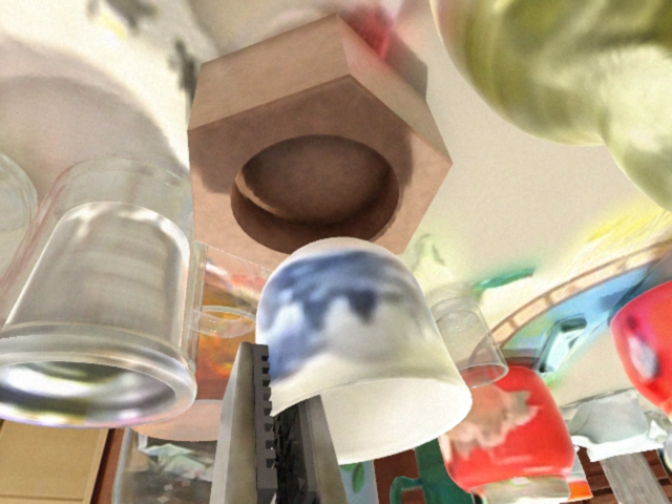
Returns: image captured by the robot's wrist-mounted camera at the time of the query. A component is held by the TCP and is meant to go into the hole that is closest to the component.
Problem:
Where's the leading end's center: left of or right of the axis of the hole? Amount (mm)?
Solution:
3.5 mm right

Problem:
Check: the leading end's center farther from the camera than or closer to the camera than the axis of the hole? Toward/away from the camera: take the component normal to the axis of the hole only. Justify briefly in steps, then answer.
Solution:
Leading end at [333, 274], hole at [316, 205]
Gap along the axis ≈ 19.7 mm
Pushed straight in, it lands at [328, 234]
Its miss has a component of 30.5 px farther from the camera
Scale that way ≈ 1.74 px/mm
Offset = 30.5 / 1.74 = 17.5 mm
Answer: Farther

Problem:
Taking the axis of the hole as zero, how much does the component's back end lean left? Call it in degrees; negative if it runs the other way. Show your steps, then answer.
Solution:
Leading end at [333, 274]
50 mm back along its center line: [357, 403]
If it were straight, that would be at [348, 409]
The difference has a component of 9.4 px right
At about 3.35 px/mm, that's 9.4 / 3.35 = 2.8 mm
Its back end leans asin(2.8 / 50) = 3° that way, so its leading end points left
Answer: -3

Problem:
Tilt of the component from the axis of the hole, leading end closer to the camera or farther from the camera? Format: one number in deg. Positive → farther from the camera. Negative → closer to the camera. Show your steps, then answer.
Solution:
Leading end at [333, 274]
50 mm back along its center line: [357, 403]
If it were straight, that would be at [348, 409]
The difference has a component of 4.2 px closer to the camera
At about 1.05 px/mm, that's 4.2 / 1.05 = 4.0 mm
Its back end leans asin(4.0 / 50) = 5° that way, so its leading end points farther from the camera
Answer: 5
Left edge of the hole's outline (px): [232, 213]
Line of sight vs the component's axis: 51°
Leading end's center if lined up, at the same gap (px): [320, 246]
